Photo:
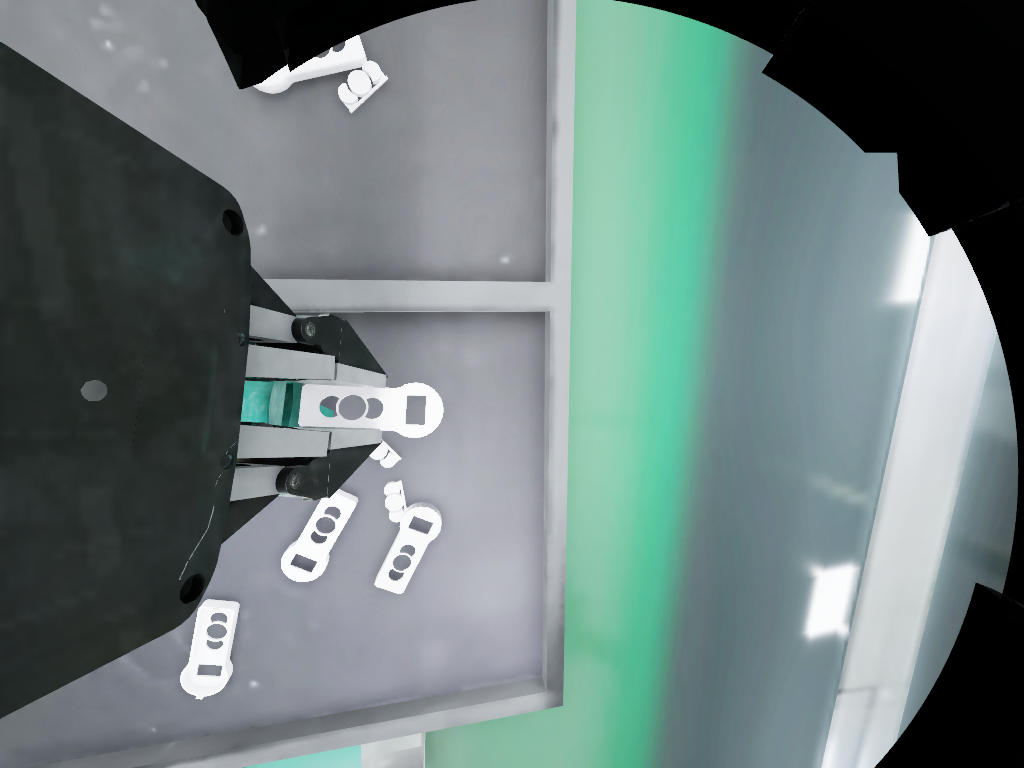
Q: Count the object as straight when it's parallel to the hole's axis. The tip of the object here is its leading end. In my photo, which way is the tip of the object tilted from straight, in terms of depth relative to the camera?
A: Toward the camera
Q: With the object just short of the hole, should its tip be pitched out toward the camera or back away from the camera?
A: Back away from the camera
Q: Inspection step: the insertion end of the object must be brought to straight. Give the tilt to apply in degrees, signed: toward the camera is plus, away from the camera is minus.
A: -6°
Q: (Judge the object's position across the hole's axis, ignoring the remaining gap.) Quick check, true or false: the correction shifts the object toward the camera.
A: True
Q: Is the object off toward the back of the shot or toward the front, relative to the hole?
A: Toward the back
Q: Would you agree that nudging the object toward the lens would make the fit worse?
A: No
